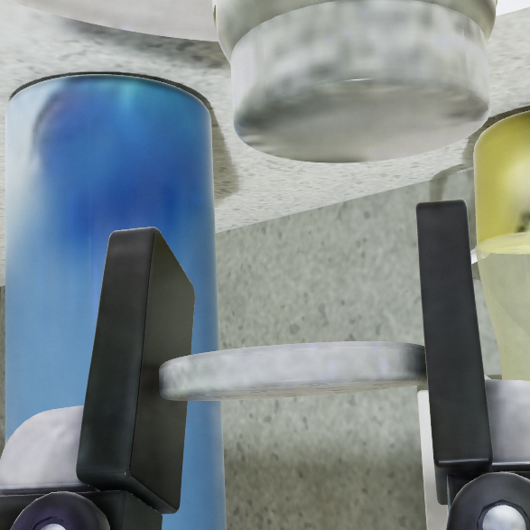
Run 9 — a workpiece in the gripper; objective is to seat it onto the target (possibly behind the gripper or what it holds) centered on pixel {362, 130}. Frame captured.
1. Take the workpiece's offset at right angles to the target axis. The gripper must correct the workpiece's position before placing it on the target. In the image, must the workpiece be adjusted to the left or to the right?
To the right

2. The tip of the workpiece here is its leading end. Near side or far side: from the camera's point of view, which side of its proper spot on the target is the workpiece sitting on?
Near side

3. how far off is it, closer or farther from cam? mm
closer, 7 mm

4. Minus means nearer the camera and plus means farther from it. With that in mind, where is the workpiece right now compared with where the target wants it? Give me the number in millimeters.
-7 mm

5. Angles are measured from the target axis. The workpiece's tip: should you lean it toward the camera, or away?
toward

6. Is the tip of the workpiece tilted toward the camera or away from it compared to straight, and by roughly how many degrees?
Away from the camera, 3°

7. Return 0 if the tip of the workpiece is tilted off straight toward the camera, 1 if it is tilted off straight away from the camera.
1
